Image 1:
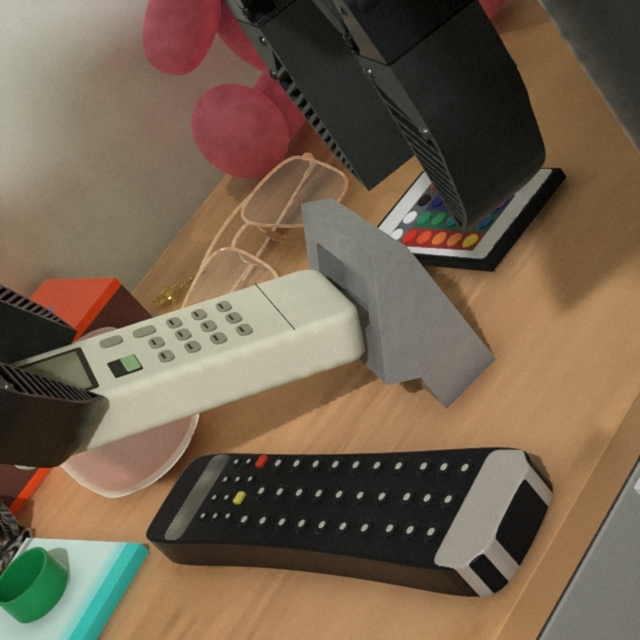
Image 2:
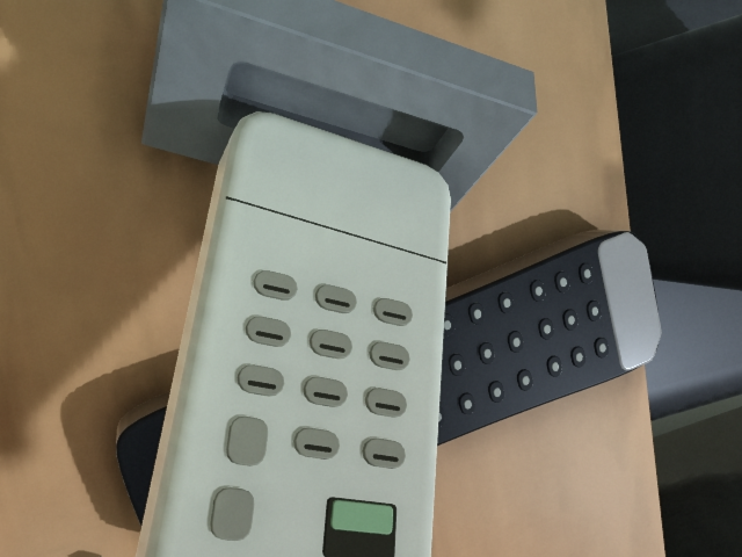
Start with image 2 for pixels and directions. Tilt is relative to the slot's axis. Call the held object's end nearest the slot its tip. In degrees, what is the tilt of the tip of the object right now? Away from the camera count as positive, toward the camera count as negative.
-5.6°

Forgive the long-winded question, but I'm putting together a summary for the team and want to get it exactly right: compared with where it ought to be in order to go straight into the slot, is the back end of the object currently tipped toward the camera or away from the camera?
Away

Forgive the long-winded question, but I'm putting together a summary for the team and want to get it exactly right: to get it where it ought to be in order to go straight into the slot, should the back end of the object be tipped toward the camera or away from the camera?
Toward

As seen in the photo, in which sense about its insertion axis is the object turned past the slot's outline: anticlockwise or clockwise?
clockwise

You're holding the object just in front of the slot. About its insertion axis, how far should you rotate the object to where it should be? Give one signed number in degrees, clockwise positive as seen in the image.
-2.8°

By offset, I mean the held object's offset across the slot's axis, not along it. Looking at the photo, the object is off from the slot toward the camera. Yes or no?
No

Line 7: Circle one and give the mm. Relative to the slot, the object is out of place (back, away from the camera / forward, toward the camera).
Back, away from the camera, 9 mm
